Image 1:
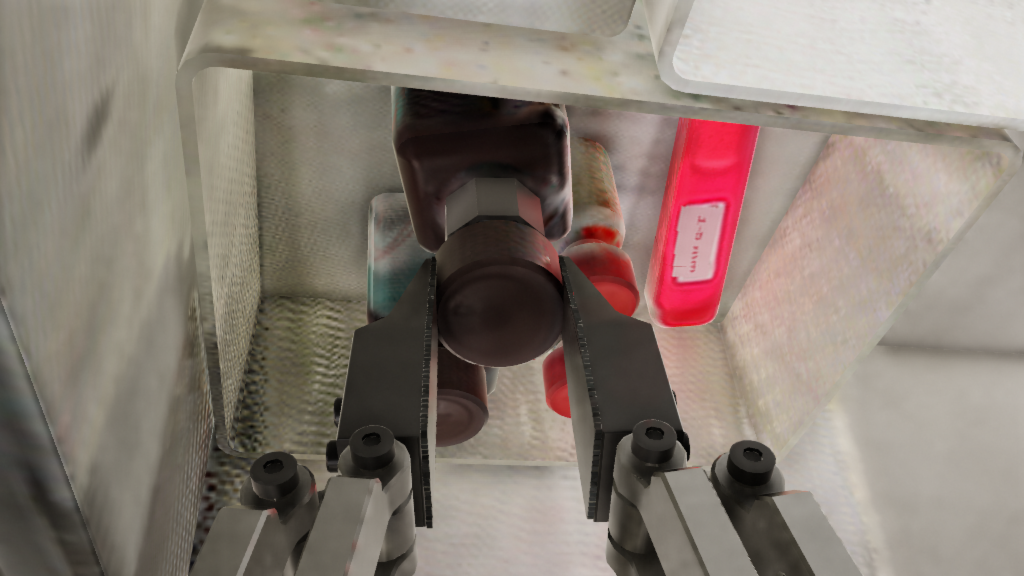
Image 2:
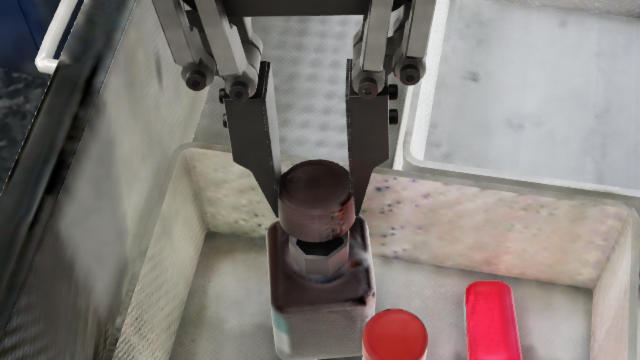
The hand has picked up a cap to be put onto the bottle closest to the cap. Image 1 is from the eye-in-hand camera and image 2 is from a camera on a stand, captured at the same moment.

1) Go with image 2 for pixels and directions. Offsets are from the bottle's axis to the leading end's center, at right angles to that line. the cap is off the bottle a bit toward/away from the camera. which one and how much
away, 2 mm
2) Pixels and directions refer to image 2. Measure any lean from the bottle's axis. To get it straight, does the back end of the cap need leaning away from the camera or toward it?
Toward the camera
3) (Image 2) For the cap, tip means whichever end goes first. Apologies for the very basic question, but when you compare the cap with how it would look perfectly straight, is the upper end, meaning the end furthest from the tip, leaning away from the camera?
Yes
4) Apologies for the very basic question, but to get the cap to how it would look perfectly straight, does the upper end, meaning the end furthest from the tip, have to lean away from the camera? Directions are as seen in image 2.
No
